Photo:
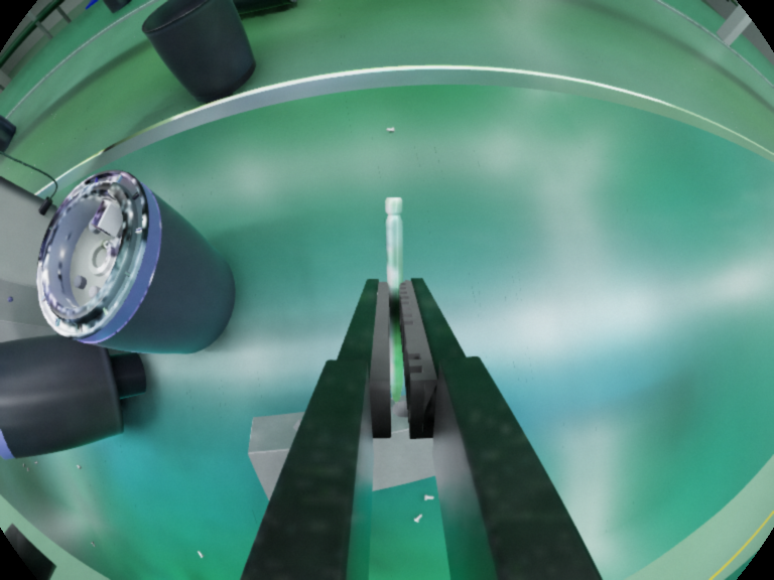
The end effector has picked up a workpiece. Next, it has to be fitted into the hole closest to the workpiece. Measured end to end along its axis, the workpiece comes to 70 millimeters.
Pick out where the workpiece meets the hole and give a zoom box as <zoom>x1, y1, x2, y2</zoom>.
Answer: <zoom>320, 310, 440, 430</zoom>
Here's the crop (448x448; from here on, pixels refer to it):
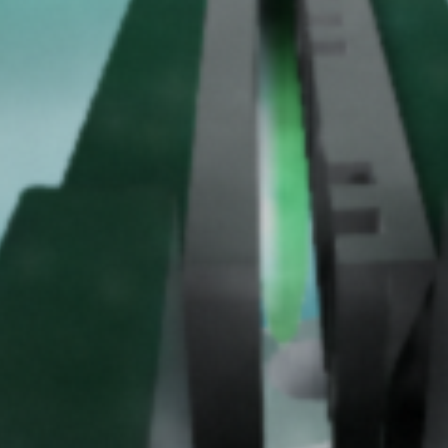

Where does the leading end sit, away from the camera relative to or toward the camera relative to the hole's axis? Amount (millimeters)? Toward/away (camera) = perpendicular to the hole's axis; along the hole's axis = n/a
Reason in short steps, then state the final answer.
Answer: Leading end at [283, 352], hole at [316, 369]
Gap along the axis ≈ 0.9 mm
Pushed straight in, it lands at [283, 359]
Its miss has a component of 10.5 px away from the camera
Scale that way ≈ 6.39 px/mm
Offset = 10.5 / 6.39 = 1.6 mm
Final answer: away, 1.6 mm

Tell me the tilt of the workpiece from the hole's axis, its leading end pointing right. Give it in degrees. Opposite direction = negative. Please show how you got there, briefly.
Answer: Leading end at [283, 352]
30 mm back along its center line: [280, 67]
If it were straight, that would be at [273, 67]
The difference has a component of 6.8 px right
At about 11.92 px/mm, that's 6.8 / 11.92 = 0.6 mm
Its back end leans asin(0.6 / 30) = 1° that way, so its leading end points left
Final answer: -1

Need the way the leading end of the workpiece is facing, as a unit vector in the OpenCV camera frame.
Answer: [0.02, 0.96, 0.29]

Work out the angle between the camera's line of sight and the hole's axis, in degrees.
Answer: 51°
